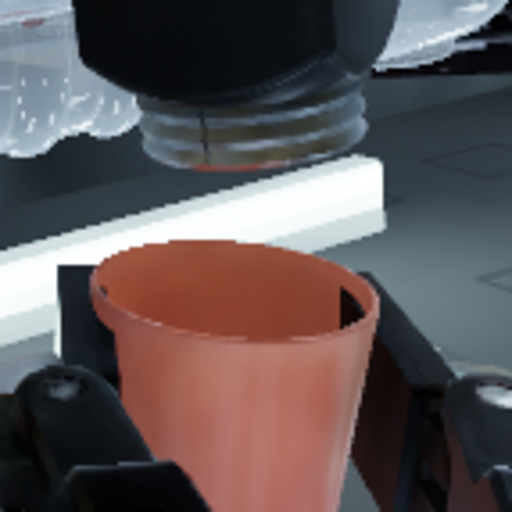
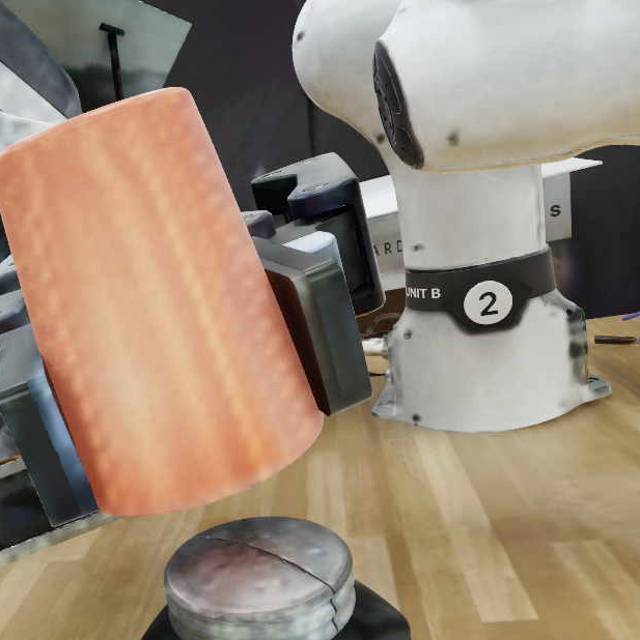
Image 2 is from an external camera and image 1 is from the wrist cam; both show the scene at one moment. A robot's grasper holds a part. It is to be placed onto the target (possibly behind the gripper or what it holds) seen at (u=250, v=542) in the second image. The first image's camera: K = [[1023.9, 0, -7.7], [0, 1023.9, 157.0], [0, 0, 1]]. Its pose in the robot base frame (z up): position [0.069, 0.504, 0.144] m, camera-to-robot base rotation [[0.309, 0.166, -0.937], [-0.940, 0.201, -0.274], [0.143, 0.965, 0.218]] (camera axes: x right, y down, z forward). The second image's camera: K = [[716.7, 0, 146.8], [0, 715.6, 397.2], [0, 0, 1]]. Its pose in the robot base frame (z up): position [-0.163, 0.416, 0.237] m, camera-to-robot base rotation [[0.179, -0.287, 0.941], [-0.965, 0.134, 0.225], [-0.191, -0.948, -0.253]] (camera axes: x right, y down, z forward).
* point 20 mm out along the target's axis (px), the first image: [267, 291]
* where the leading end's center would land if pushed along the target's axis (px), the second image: [216, 545]
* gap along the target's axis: 16.9 mm
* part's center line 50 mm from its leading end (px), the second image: [91, 139]
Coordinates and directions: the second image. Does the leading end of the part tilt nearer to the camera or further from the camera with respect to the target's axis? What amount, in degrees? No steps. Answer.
further, 2°
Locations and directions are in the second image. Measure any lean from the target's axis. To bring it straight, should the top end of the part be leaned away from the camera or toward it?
Lean it 2 degrees away from the camera.
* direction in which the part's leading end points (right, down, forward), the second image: [0.32, 0.91, 0.27]
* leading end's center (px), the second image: [198, 451]
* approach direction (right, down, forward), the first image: [-0.14, -0.97, -0.22]
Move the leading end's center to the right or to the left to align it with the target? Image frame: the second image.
right
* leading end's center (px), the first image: [231, 280]
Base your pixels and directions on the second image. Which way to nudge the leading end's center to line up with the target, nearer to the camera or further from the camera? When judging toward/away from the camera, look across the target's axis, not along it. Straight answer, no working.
nearer
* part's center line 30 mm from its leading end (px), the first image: [221, 468]
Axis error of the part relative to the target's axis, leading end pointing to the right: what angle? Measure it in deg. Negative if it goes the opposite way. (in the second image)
8
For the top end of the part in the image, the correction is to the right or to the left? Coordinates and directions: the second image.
right
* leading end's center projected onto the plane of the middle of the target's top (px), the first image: [220, 167]
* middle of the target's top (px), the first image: [255, 158]
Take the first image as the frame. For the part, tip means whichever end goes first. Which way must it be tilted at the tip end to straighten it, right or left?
left
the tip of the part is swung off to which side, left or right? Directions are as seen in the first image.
right
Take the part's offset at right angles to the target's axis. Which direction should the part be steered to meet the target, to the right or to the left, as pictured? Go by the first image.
It should be steered to the right.
